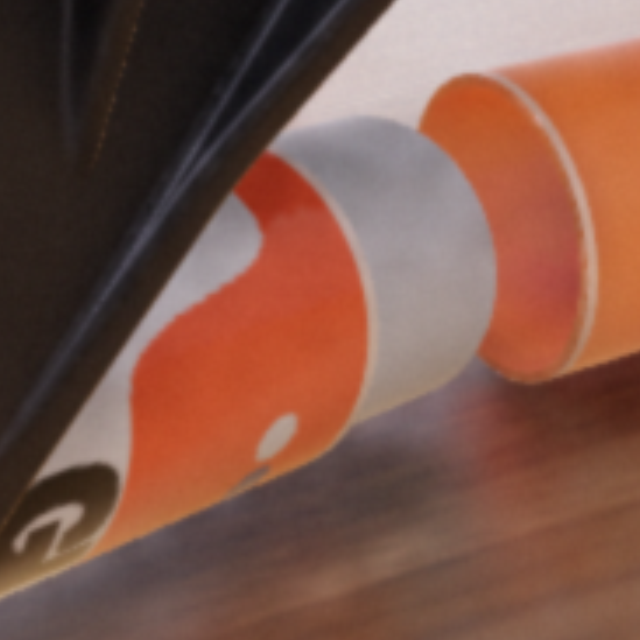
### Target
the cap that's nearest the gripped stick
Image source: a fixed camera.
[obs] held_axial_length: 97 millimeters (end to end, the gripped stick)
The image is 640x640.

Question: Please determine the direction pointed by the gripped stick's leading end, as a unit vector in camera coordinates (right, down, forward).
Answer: [0.60, -0.18, 0.78]
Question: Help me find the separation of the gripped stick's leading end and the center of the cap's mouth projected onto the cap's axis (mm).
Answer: 11.7
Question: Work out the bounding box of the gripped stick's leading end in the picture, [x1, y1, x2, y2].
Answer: [264, 115, 497, 396]
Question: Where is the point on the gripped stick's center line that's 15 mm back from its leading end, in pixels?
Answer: (263, 294)
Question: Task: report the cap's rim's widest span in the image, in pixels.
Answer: 295
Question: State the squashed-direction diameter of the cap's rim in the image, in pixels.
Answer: 149
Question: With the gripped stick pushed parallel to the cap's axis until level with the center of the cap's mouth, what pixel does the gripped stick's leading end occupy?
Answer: (493, 226)
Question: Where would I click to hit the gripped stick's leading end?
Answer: (376, 257)
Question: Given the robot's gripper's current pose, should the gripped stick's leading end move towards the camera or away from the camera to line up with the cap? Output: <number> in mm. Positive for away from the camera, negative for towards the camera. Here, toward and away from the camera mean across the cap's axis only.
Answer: 0.1
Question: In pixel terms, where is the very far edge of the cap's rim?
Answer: (425, 247)
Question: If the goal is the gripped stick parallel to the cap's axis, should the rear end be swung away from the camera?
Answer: Yes
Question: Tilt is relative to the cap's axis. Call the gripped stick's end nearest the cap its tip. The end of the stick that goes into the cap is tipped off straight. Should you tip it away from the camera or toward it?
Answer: toward
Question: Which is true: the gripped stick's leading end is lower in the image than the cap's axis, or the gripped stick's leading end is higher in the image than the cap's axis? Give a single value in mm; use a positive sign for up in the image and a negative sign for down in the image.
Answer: 0.3
